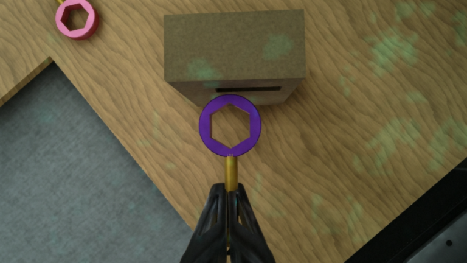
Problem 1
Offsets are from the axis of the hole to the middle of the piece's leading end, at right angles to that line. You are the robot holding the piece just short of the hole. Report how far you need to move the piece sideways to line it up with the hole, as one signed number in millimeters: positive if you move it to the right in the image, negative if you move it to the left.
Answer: +6.7 mm
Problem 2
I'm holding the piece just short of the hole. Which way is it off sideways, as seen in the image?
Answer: Left.
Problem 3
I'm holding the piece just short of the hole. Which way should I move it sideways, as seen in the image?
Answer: Right.
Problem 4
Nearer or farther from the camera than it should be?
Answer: nearer
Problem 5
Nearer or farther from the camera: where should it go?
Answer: farther
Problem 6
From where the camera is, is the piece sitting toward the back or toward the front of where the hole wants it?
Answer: front
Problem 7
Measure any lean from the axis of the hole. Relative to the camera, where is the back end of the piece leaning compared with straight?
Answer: Away from the camera
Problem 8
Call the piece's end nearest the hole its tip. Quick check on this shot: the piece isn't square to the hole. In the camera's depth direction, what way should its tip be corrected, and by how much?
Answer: Away from the camera, 1.6°
